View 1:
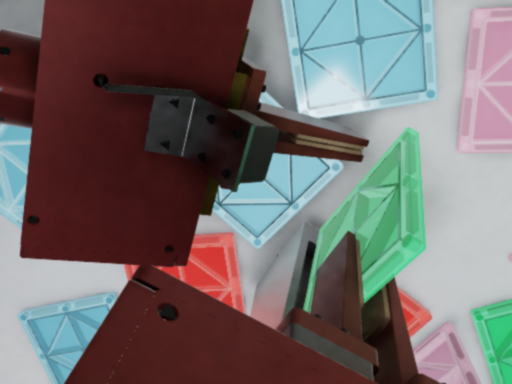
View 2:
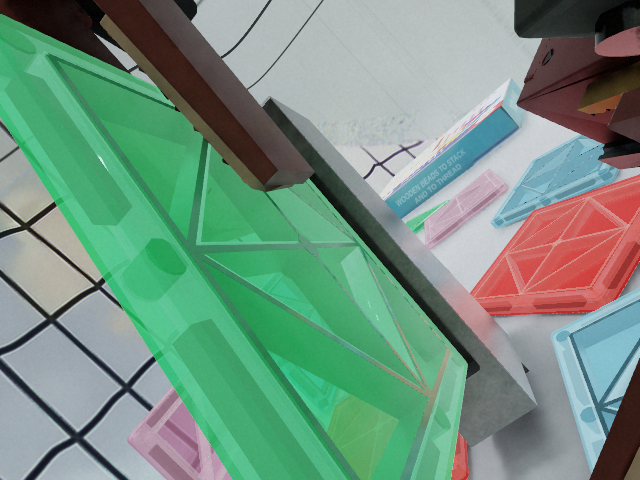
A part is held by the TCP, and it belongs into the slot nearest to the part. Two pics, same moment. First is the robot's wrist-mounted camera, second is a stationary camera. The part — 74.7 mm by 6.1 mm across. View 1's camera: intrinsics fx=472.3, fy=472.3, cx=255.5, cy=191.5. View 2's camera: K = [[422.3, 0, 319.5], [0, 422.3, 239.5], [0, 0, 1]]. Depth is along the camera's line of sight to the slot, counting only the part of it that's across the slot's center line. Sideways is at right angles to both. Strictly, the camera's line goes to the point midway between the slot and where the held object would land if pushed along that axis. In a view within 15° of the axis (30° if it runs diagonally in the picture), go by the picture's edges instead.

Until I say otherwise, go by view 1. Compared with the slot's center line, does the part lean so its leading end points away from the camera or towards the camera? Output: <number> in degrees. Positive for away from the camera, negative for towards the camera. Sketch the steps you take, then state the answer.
If it were straight, the part would be seen about 51° from end-on
It's seen about 47° from end-on
Its tail end leans 51 - 47 = 4° towards the camera, so its leading end points away from the camera
Answer: 4
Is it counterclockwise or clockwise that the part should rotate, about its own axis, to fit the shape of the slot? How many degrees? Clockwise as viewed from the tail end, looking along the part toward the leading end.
Clockwise, 1°
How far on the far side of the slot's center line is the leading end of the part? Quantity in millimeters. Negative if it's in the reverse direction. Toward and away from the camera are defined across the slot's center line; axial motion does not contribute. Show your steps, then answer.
View 1: leading end at (314, 283), slot at (305, 292)
View 2: leading end at (357, 251), slot at (374, 265)
Let g be the gap along the axis, d the offset away from view 1's camera, and s the offset to the right in view 1
s ≈ 0.3 mm
In view 1 it looks 5.7 mm out along the axis: 0.76 g + 0.65 d = 5.7
In view 2 it looks -5.2 mm across the axis (down is positive): 0.98 d - 0.19 s = -5.2
Solving: g = 12.0 mm, d = -5.2 mm
Answer: -5.2
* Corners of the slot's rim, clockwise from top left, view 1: (308, 240), (321, 247), (301, 360), (284, 350)
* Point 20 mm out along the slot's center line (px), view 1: (327, 267)
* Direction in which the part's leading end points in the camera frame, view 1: [-0.43, 0.65, 0.62]
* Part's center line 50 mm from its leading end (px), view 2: (260, 260)
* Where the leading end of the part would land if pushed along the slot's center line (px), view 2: (367, 248)
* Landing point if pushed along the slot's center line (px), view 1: (301, 297)
